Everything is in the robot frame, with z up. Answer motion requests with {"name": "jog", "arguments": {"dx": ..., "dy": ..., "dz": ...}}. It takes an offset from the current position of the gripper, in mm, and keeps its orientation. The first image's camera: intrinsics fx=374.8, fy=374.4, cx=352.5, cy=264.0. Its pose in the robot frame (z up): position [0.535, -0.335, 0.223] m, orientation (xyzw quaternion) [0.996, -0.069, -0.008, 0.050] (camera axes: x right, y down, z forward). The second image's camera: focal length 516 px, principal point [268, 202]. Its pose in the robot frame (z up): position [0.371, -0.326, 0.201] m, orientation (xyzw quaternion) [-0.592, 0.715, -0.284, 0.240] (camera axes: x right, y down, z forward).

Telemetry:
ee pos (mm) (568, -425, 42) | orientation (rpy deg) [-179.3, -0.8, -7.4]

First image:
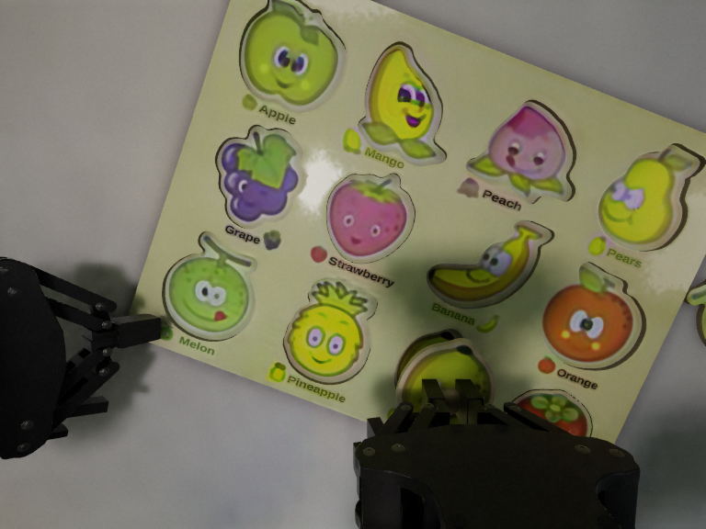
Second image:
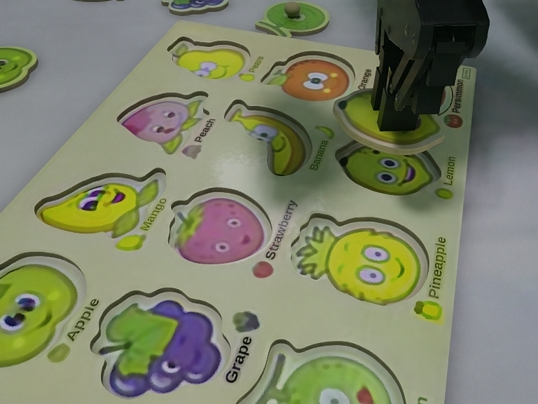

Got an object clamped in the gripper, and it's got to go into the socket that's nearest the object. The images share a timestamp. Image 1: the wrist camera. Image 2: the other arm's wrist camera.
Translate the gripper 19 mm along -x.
{"name": "jog", "arguments": {"dx": -19, "dy": 0, "dz": 0}}
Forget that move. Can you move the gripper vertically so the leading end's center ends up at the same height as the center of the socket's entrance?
{"name": "jog", "arguments": {"dx": 0, "dy": 0, "dz": -31}}
